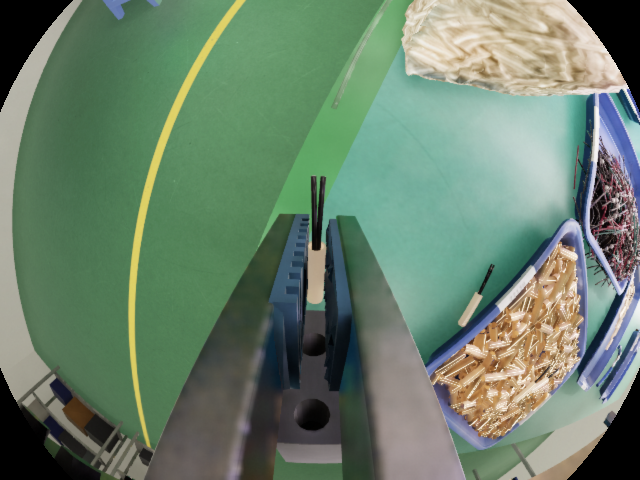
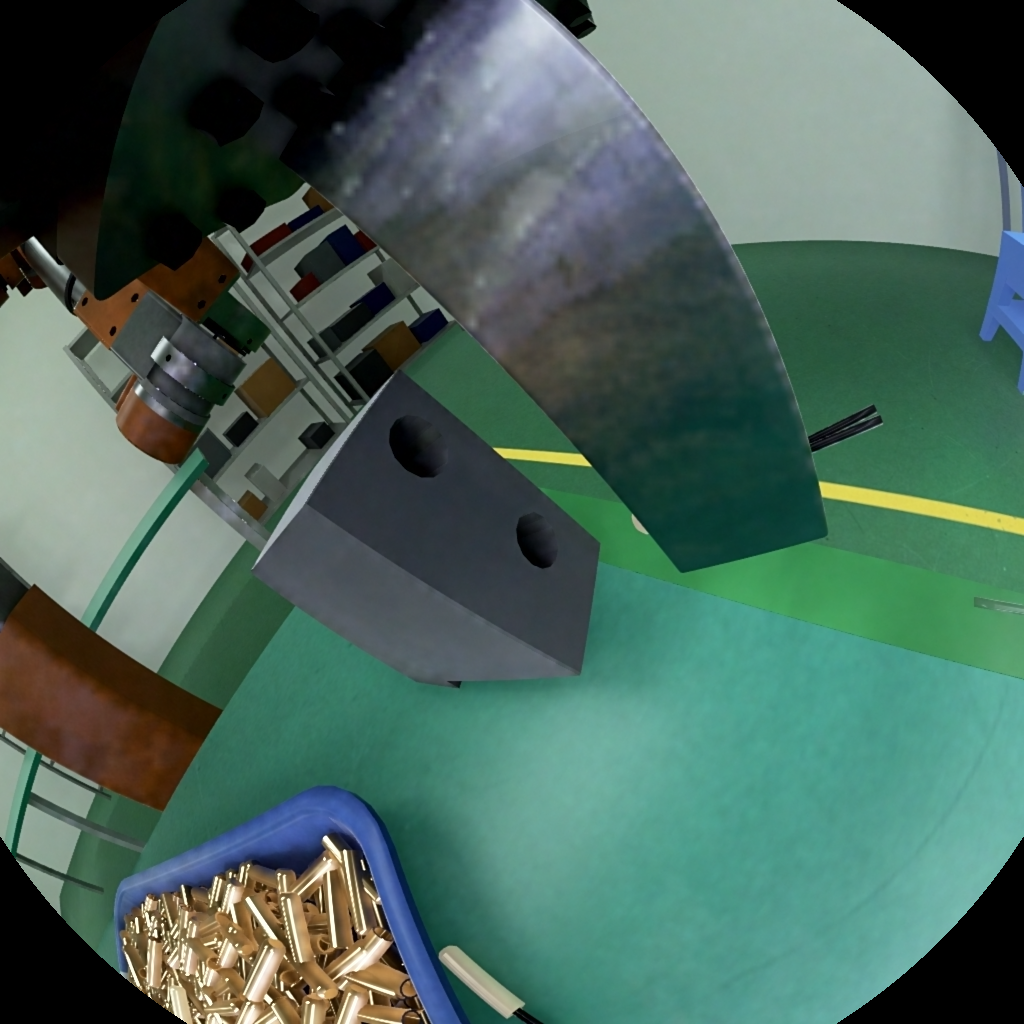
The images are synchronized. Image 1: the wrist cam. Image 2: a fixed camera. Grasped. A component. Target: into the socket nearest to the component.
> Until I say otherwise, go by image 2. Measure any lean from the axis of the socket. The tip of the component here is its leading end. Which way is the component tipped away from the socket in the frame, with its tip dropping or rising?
dropping
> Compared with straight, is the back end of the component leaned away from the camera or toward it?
Toward the camera
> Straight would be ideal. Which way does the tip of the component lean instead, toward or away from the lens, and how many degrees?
Away from the lens, 3°
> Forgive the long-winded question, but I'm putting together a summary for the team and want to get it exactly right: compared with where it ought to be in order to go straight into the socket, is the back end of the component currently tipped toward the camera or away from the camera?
Toward
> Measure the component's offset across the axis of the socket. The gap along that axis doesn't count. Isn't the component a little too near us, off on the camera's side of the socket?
No
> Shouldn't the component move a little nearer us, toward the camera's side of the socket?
Yes
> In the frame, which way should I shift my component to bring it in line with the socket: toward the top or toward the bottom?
top
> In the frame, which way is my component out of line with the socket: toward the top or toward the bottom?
bottom
